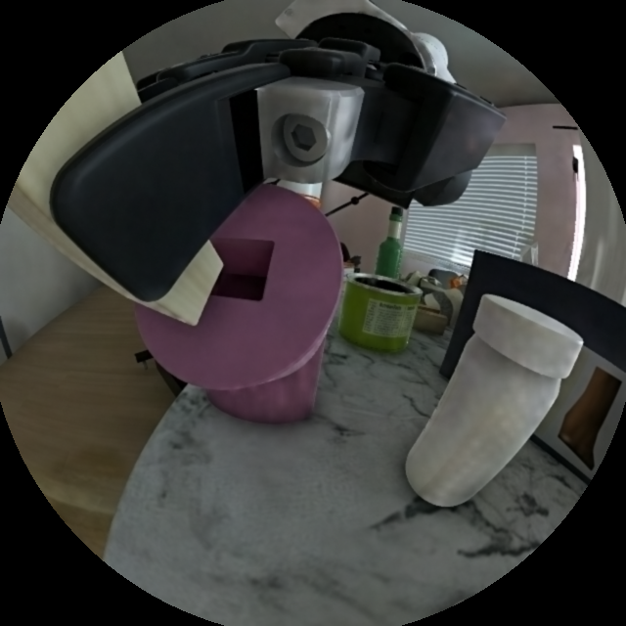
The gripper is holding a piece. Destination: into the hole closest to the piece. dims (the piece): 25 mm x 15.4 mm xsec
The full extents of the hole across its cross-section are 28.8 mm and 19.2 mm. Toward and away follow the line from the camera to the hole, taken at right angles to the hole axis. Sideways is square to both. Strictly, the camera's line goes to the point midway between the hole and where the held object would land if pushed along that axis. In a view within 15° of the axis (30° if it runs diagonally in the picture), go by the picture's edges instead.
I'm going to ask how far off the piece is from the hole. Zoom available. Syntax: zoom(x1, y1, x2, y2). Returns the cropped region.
zoom(80, 190, 330, 440)
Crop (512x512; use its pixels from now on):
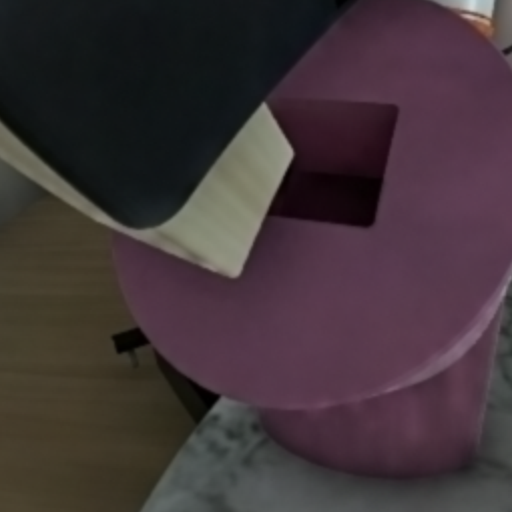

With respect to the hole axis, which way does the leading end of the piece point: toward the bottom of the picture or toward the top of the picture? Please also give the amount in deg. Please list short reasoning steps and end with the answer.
Leading end at (184, 187)
10 mm back along its center line: (137, 145)
If it were straight, that would be at (134, 150)
The difference has a component of 6.5 px toward the top of the picture
At about 9.95 px/mm, that's 6.5 / 9.95 = 0.7 mm
Its rear end leans asin(0.7 / 10) = 4° that way, so its leading end points toward the bottom of the picture
=> 4° down

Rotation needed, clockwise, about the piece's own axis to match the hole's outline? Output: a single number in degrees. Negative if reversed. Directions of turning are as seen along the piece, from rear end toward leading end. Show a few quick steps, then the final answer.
Across its leading end, its midline runs from (156, 248) to (213, 132)
Matched to the hole, that would run from (163, 250) to (206, 130)
So it's rolled about 9° clockwise
=> -9

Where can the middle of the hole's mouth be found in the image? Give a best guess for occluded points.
(292, 154)

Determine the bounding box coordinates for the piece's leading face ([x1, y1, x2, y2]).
[94, 116, 298, 282]

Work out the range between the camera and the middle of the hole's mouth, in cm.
6.9 cm

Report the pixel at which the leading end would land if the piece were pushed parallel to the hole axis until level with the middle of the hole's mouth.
(237, 224)

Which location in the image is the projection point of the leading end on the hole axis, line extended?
(253, 102)
